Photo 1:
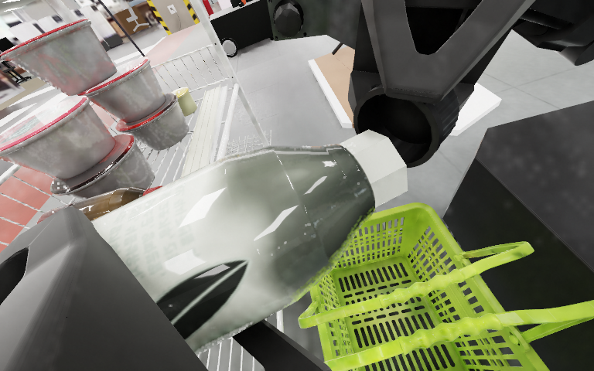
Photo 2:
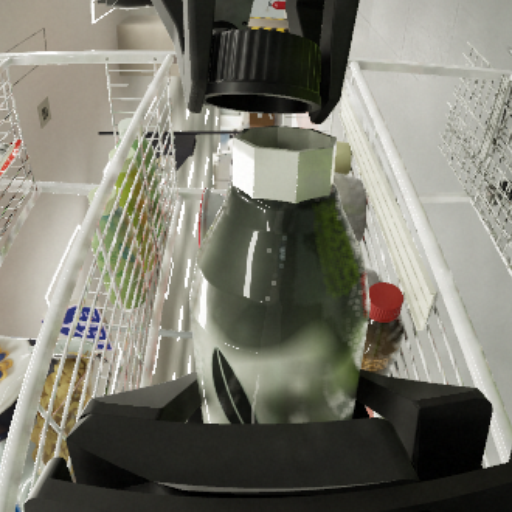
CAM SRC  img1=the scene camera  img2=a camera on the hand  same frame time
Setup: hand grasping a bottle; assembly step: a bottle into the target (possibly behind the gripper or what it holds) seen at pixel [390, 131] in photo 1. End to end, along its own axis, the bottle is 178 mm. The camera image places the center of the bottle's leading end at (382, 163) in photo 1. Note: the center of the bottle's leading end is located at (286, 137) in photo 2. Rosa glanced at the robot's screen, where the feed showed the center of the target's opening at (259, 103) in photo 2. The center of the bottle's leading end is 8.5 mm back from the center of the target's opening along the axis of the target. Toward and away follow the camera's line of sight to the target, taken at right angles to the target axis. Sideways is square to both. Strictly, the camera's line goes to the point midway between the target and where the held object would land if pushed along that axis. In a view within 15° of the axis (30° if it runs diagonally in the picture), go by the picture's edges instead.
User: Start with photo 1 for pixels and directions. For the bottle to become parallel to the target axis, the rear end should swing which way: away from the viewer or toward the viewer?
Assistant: toward
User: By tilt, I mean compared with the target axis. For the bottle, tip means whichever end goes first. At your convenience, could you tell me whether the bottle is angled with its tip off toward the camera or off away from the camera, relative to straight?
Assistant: Toward
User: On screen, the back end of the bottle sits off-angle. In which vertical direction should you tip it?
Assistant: Down
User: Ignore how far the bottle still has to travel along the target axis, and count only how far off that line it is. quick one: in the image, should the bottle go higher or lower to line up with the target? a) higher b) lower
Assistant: a
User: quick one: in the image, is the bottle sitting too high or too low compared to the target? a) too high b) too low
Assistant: b
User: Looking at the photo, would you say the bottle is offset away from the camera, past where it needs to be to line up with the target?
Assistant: Yes
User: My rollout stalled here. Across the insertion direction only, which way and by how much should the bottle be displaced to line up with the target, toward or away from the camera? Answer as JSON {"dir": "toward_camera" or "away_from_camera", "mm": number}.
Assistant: {"dir": "toward_camera", "mm": 5}
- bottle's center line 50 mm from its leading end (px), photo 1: (259, 226)
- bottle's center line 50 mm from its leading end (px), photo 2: (280, 301)
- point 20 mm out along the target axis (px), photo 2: (255, 180)
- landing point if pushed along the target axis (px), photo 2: (288, 103)
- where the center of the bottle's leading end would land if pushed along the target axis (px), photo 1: (395, 150)
